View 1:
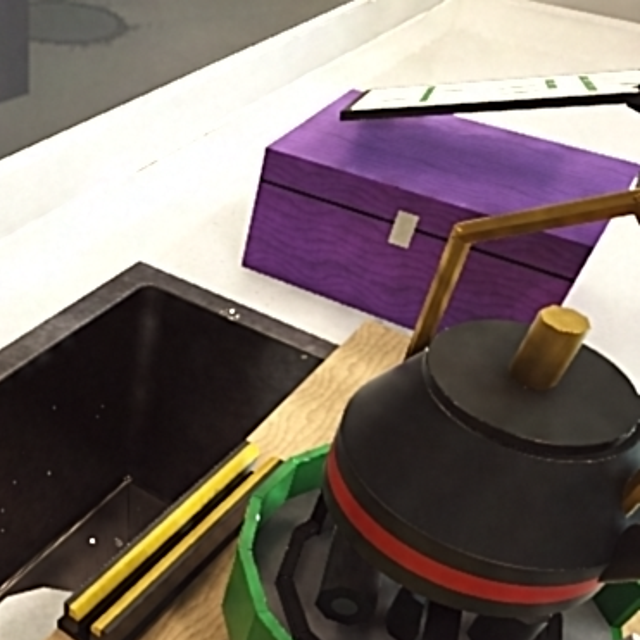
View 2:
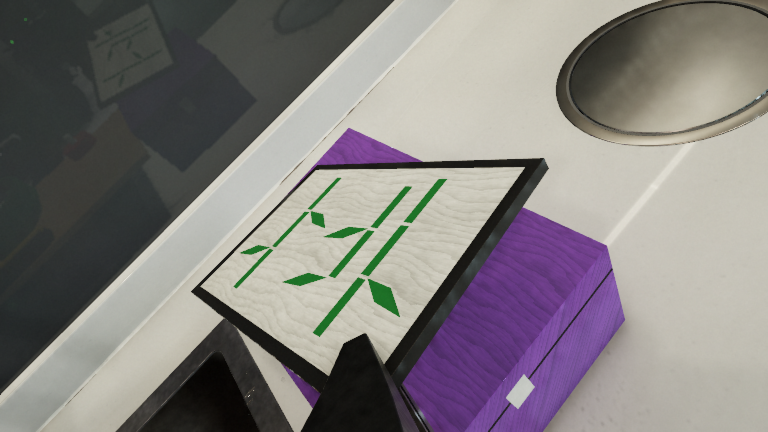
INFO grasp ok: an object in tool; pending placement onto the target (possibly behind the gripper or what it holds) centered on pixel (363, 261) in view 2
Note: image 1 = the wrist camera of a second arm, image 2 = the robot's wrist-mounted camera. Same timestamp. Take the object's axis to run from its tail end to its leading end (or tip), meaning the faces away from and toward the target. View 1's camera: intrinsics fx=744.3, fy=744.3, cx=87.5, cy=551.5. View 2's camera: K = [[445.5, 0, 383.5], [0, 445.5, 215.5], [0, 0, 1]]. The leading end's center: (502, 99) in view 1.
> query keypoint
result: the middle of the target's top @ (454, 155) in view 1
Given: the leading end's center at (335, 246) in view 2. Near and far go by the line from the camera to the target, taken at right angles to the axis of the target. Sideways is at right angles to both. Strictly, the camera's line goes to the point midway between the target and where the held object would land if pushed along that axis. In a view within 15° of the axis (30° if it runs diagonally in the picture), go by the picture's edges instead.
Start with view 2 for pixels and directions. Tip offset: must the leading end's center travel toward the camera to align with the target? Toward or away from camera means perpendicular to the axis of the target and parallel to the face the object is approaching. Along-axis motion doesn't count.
No

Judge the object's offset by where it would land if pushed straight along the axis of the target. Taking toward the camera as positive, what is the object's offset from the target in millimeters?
17 mm

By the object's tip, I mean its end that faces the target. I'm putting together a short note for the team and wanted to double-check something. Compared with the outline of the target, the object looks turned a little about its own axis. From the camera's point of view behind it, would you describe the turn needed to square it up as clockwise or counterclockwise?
Clockwise

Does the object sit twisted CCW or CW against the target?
It sits twisted 12° CCW.

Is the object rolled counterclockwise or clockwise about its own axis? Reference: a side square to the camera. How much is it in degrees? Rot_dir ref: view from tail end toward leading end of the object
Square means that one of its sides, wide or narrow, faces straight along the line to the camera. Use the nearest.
Counterclockwise, 18°

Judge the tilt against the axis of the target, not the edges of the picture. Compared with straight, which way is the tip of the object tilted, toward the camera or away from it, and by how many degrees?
Toward the camera, 15°

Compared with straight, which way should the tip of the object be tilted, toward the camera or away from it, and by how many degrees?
Away from the camera, 15°
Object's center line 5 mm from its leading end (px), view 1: (504, 90)
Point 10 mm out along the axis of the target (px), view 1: (460, 140)
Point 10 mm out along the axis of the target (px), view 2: (355, 253)
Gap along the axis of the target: 41 mm
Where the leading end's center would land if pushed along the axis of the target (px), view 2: (373, 280)
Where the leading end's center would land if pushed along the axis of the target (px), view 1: (475, 164)

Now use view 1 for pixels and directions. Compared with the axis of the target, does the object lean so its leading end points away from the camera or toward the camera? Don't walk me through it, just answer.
Toward

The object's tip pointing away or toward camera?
toward

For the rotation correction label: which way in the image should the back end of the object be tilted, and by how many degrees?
Right, 13°

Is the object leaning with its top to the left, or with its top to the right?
Top to the left
